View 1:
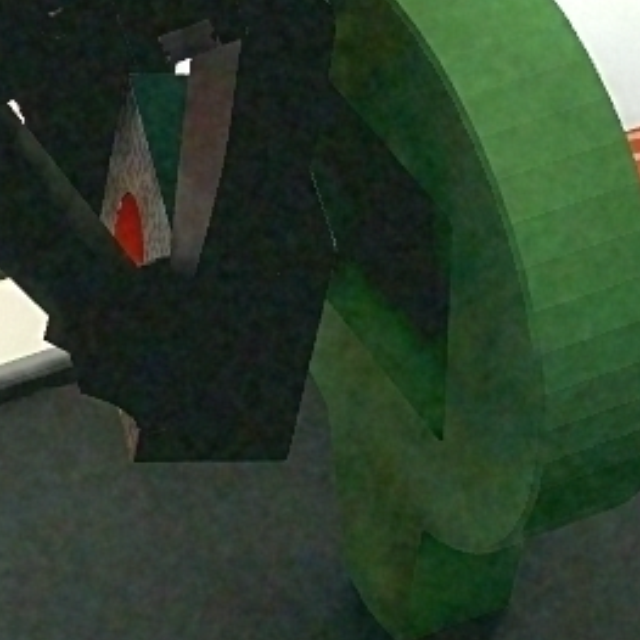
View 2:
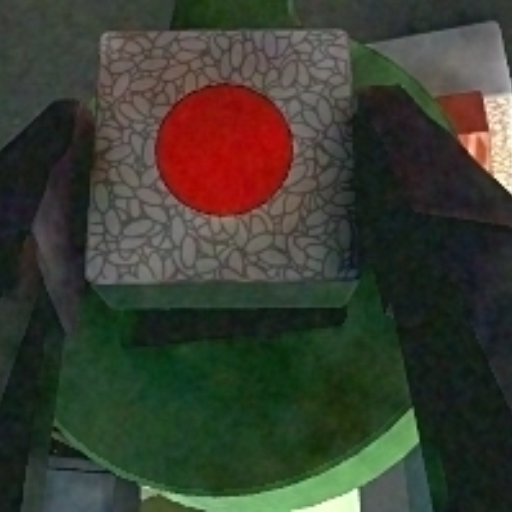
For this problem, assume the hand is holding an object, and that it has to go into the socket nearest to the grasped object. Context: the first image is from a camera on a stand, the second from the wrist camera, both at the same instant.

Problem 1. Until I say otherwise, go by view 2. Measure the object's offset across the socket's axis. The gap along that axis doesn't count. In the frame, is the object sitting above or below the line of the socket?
Above
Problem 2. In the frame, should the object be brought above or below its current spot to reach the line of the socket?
Below
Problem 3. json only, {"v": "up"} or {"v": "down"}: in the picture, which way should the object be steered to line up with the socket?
{"v": "down"}
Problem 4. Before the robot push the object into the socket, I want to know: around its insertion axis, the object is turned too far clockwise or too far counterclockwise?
Too far clockwise
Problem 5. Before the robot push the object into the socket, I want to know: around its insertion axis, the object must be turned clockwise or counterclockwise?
Counterclockwise
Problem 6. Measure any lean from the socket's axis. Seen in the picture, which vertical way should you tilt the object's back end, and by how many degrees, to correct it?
Up, 10°
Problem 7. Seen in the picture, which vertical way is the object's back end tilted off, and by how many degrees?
Down, 10°
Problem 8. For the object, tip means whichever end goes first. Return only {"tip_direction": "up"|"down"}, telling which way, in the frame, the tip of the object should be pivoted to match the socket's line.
{"tip_direction": "down"}
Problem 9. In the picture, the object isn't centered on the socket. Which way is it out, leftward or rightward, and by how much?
Rightward, 3 mm
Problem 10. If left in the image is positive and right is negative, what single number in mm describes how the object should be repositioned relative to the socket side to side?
+3 mm
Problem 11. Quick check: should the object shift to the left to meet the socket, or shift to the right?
It should shift to the left.
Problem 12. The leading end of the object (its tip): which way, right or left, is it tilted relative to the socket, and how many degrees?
Left, 15°
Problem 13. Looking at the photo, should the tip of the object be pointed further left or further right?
It should be pointed further right.
